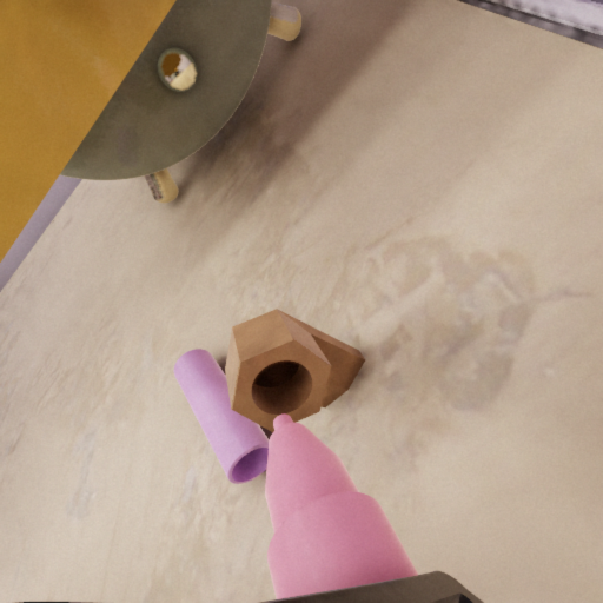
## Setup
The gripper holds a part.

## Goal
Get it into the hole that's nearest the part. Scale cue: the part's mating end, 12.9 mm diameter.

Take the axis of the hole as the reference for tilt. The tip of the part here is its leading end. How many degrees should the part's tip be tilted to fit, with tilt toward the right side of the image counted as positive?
2°
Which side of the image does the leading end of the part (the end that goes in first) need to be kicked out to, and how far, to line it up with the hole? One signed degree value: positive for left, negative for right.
-2°
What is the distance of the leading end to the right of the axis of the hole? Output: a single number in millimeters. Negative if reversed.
-2.9
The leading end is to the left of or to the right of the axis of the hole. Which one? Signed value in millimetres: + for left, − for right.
2.9
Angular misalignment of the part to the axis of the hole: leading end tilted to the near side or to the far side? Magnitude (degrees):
2 deg to the near side
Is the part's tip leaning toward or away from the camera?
It's leaning toward the camera.
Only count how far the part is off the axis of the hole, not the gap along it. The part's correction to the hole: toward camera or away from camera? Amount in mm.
Away from camera, 3.9 mm.
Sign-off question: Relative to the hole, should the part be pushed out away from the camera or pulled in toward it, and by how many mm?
Out away from the camera, 3.9 mm
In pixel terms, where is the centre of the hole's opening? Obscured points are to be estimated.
(282, 388)
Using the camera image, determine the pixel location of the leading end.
(281, 419)
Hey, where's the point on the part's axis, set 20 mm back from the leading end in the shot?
(307, 486)
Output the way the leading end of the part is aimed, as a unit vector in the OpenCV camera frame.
[-0.29, -0.36, 0.89]
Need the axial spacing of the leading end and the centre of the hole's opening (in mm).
16.7
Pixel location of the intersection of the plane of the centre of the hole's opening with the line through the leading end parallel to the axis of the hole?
(268, 381)
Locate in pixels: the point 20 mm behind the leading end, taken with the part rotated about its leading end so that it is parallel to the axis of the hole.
(303, 486)
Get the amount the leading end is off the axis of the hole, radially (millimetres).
4.9
